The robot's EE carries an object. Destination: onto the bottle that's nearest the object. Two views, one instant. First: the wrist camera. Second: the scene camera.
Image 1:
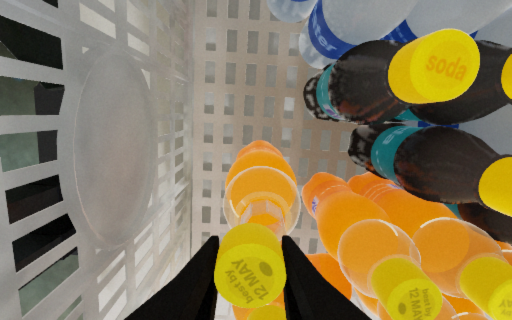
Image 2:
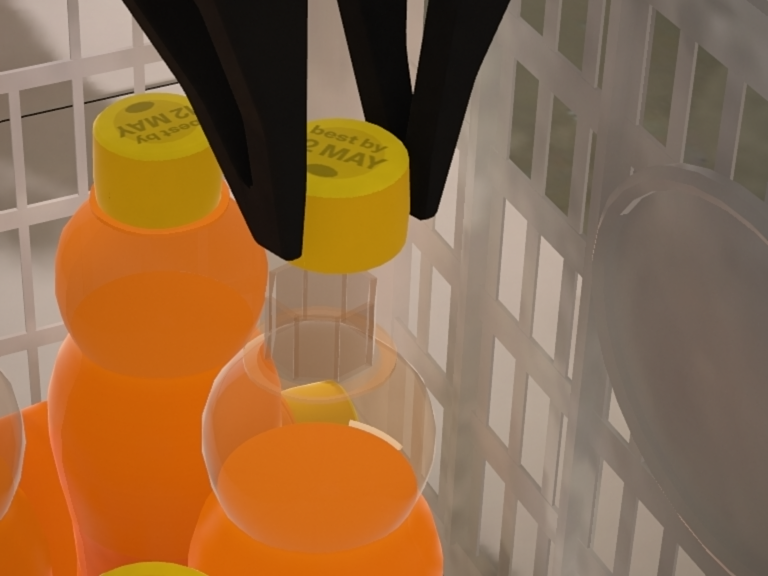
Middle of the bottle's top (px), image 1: [263, 232]
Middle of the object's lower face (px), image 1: [250, 251]
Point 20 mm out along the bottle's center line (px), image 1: [264, 256]
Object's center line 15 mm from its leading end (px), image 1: [250, 272]
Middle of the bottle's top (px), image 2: [321, 287]
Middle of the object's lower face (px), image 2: [337, 233]
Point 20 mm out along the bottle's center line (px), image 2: [323, 202]
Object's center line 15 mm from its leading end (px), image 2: [337, 169]
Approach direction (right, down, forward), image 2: [-0.03, 0.82, 0.58]
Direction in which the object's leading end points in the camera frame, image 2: [-0.01, 0.81, 0.59]
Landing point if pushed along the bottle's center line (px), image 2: [336, 266]
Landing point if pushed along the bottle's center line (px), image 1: [250, 242]
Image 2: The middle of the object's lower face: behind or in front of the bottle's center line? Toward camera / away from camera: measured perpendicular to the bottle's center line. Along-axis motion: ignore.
Behind
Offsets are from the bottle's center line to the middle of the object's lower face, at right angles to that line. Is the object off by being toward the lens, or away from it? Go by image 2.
Away from the lens, 7 mm.
